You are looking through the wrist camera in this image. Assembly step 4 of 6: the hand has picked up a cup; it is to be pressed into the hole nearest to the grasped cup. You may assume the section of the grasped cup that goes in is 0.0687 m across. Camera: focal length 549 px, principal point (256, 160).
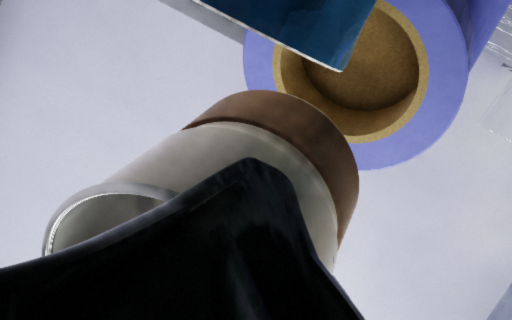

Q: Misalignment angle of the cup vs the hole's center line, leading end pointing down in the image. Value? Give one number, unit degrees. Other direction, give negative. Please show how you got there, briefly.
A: Leading end at (276, 167)
10 mm back along its center line: (266, 179)
If it were straight, that would be at (266, 180)
The difference has a component of 0.7 px up in the image
At about 2.27 px/mm, that's 0.7 / 2.27 = 0.3 mm
Its rear end leans asin(0.3 / 10) = 2° that way, so its leading end points down in the image
=> 2

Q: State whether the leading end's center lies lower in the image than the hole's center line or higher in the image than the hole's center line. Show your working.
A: Leading end at (276, 167), hole at (346, 72)
Gap along the axis ≈ 86.1 mm
Pushed straight in, it lands at (334, 87)
Its miss has a component of 16.5 px down in the image
Scale that way ≈ 1.85 px/mm
Offset = 16.5 / 1.85 = 8.9 mm
=> lower
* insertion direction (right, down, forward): [0.38, -0.47, 0.80]
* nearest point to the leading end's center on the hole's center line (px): (290, 149)
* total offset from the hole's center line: 10.4 mm
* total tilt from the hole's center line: 2 degrees
